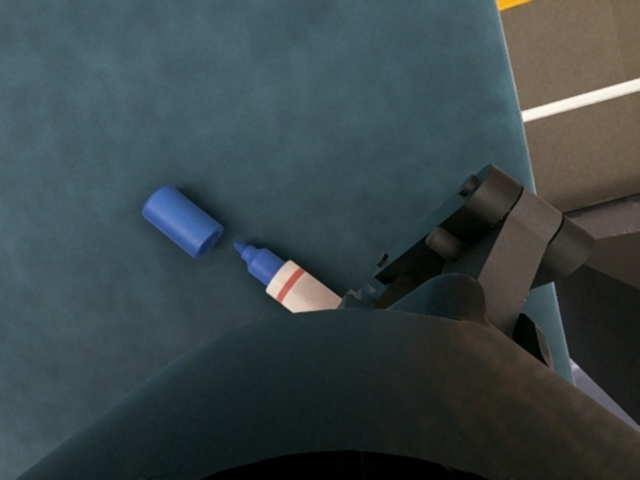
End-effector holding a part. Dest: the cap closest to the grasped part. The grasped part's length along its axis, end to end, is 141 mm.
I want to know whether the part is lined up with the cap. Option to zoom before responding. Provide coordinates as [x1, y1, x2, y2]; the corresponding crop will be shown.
[160, 180, 280, 300]
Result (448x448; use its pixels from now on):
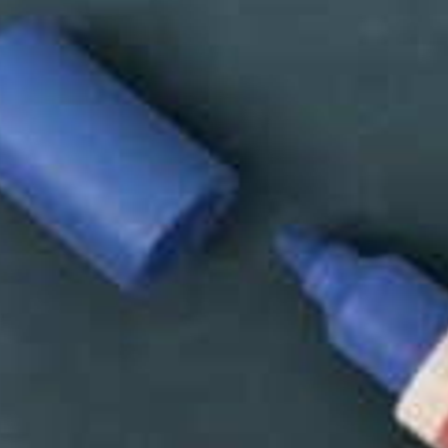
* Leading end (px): (279, 233)
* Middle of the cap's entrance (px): (185, 235)
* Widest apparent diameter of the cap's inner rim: 116 px
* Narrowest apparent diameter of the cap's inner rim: 26 px
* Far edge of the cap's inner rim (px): (196, 242)
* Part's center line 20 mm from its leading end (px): (406, 330)
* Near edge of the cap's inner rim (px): (174, 227)
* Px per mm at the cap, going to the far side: 1.9
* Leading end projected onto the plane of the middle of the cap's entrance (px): (227, 191)
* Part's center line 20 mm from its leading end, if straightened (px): (405, 335)

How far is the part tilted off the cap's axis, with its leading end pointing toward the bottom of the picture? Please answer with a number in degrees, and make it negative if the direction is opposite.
1

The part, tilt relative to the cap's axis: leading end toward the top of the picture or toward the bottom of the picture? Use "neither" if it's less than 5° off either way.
neither

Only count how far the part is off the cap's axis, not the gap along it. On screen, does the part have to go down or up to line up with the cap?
Down
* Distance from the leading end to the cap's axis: 7.5 mm
